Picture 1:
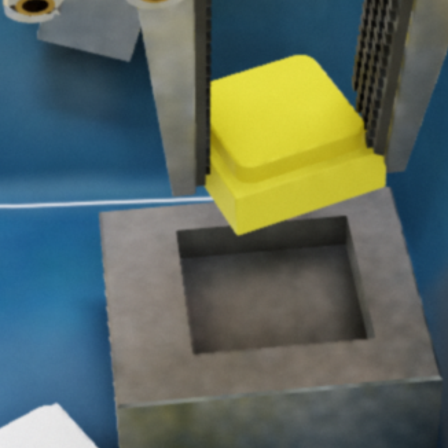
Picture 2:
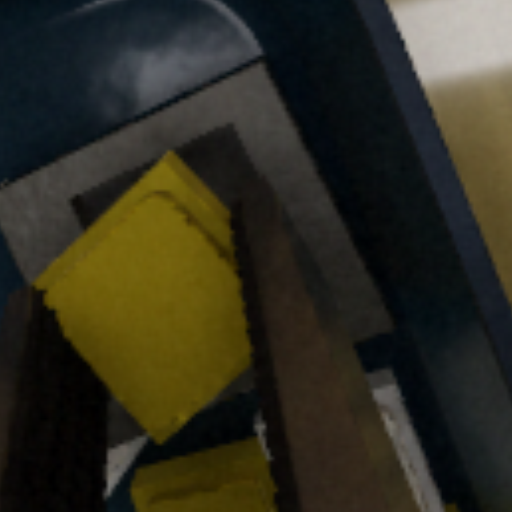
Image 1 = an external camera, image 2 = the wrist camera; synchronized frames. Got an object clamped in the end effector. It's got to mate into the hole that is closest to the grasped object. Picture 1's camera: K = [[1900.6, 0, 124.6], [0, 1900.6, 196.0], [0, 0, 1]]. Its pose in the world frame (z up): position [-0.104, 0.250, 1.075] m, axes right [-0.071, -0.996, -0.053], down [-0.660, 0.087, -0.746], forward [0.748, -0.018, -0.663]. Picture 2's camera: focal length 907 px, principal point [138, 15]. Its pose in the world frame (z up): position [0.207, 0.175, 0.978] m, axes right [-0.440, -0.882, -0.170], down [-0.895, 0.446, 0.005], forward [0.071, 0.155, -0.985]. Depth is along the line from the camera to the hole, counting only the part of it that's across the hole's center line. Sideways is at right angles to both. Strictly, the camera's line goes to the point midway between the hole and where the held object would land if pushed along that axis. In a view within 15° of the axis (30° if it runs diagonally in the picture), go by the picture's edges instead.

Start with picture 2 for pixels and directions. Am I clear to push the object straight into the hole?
Not yet. Turn the object 18 deg clockwise, as seen from its back end. Then slide it straight in.
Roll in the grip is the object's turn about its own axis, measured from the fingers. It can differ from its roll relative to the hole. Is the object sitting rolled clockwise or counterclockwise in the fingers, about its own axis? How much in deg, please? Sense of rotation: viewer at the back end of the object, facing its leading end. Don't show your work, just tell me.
counterclockwise, 17 deg
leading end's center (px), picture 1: [277, 163]
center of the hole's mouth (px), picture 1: [272, 282]
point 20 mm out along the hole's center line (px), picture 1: [272, 210]
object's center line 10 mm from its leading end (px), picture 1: [276, 123]
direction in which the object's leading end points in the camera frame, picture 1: [0.07, 0.74, 0.67]
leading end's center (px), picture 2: [169, 284]
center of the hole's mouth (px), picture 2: [189, 245]
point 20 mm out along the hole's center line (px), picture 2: [176, 274]
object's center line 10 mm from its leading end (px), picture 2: [160, 304]
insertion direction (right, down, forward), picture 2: [0.17, -0.01, 0.99]
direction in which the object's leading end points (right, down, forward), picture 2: [0.18, -0.02, 0.98]
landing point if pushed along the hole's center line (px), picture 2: [191, 237]
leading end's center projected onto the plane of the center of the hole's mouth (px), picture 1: [277, 277]
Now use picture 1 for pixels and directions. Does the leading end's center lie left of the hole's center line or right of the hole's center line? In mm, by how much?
right, 1.0 mm
